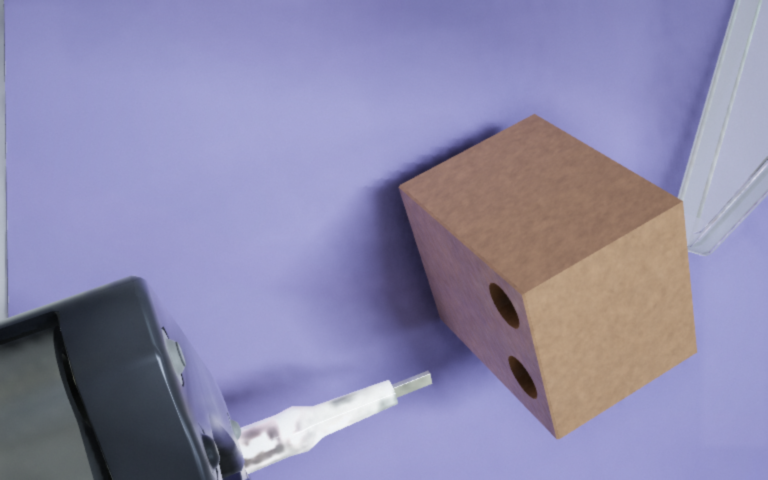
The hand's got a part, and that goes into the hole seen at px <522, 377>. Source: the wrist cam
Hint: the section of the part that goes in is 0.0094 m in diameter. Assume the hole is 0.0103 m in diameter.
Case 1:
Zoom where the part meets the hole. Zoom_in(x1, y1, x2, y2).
zoom_in(250, 110, 620, 480)
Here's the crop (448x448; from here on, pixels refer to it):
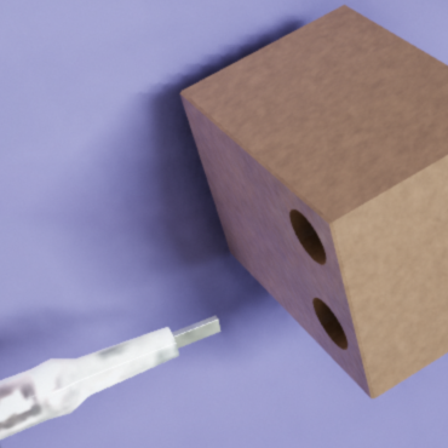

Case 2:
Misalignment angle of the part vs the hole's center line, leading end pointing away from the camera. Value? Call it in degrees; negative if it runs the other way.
0

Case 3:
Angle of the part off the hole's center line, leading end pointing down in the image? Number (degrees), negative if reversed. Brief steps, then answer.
Leading end at (218, 323)
30 mm back along its center line: (52, 389)
If it were straight, that would be at (64, 414)
The difference has a component of 27.6 px up in the image
At about 6.13 px/mm, that's 27.6 / 6.13 = 4.5 mm
Its tail end leans asin(4.5 / 30) = 9° that way, so its leading end points down in the image
Final answer: +9
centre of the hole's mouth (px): (330, 323)
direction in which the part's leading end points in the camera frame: [0.92, -0.33, 0.19]
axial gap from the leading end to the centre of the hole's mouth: 17.0 mm
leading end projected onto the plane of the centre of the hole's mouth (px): (301, 274)
